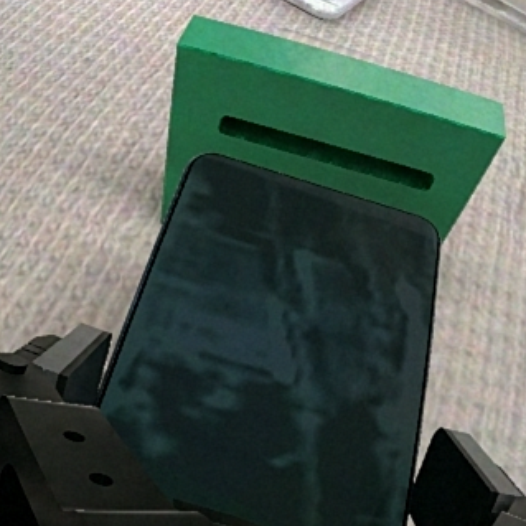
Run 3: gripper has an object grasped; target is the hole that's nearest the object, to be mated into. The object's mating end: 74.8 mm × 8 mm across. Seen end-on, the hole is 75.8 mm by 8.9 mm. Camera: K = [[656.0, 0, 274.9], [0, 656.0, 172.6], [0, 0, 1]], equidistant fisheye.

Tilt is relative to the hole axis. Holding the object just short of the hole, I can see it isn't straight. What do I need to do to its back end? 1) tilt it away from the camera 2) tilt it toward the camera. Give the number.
2
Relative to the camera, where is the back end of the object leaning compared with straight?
Away from the camera
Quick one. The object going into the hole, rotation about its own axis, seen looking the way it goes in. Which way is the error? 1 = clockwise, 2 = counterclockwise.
1
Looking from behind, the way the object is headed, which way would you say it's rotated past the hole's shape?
Clockwise.
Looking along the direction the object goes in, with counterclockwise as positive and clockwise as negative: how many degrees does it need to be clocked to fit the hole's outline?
2°
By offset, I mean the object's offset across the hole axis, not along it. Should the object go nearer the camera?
No
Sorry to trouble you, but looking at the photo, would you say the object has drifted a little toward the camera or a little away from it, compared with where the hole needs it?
toward
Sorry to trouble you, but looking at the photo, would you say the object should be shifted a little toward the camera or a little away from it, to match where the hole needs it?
away
